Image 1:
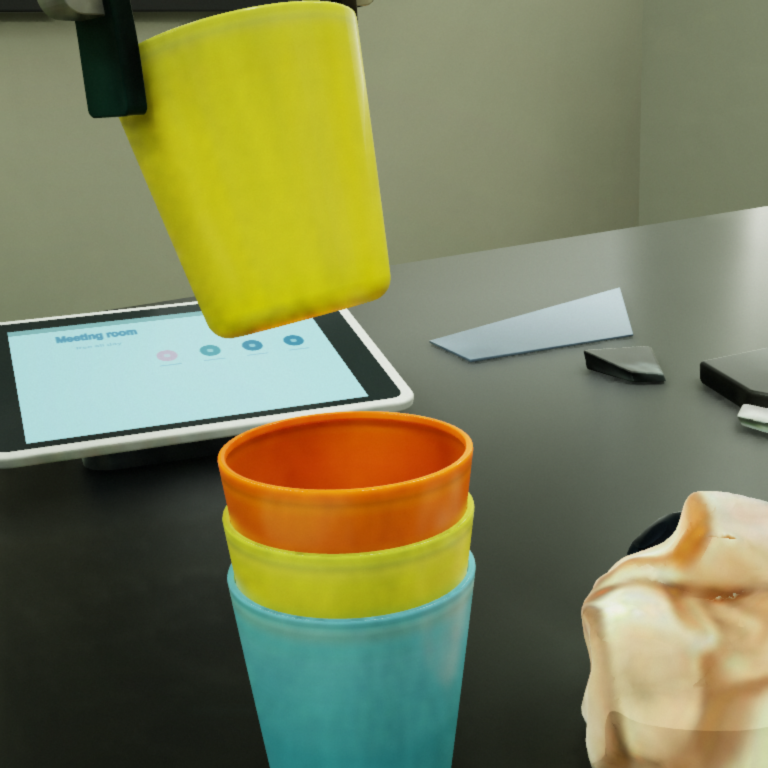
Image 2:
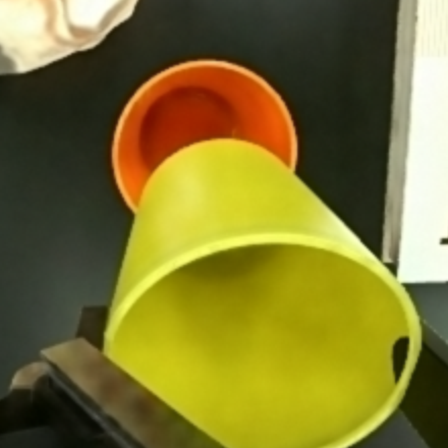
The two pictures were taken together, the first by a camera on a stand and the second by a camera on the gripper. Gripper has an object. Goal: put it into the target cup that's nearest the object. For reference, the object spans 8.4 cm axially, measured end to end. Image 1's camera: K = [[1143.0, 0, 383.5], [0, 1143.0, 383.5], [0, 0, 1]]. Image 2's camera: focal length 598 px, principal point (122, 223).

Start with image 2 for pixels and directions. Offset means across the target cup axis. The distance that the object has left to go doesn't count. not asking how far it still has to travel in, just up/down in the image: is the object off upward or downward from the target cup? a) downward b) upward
a
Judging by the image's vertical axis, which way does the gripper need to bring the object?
Up
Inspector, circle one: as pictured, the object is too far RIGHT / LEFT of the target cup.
Right
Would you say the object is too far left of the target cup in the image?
No
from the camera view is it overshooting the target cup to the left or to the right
to the right
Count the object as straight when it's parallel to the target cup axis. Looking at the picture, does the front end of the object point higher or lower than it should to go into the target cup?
higher
